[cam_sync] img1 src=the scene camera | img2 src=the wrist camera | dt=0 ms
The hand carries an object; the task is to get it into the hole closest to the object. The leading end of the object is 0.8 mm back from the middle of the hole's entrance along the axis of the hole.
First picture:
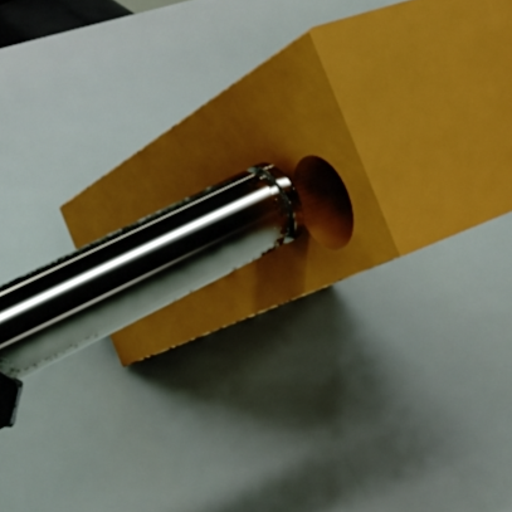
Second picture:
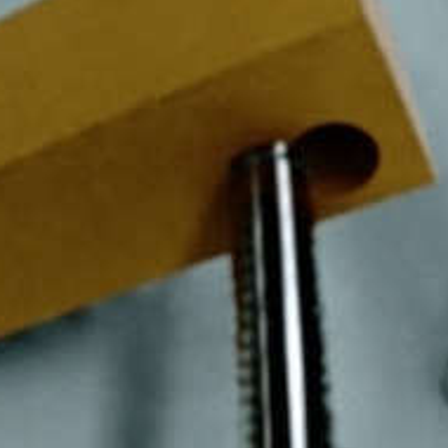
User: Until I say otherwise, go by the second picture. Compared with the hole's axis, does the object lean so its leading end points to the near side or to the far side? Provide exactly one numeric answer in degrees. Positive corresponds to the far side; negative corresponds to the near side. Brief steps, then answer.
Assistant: If it were straight, the object would be seen about 40° from end-on
It's seen about 46° from end-on
Its back end leans 46 - 40 = 6° to the far side, so its leading end points to the near side
Final answer: -6
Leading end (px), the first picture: (280, 199)
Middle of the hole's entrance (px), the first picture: (322, 202)
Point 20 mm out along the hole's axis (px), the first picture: (201, 247)
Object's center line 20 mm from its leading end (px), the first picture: (164, 256)
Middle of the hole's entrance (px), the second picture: (332, 160)
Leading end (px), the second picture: (268, 170)
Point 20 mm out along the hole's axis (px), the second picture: (349, 259)
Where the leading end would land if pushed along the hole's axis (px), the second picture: (268, 166)
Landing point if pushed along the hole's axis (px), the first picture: (285, 197)
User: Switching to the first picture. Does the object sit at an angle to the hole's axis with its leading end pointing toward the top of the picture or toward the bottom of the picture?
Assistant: Up
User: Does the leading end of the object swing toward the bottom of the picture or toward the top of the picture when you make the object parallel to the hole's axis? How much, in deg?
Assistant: 6° down
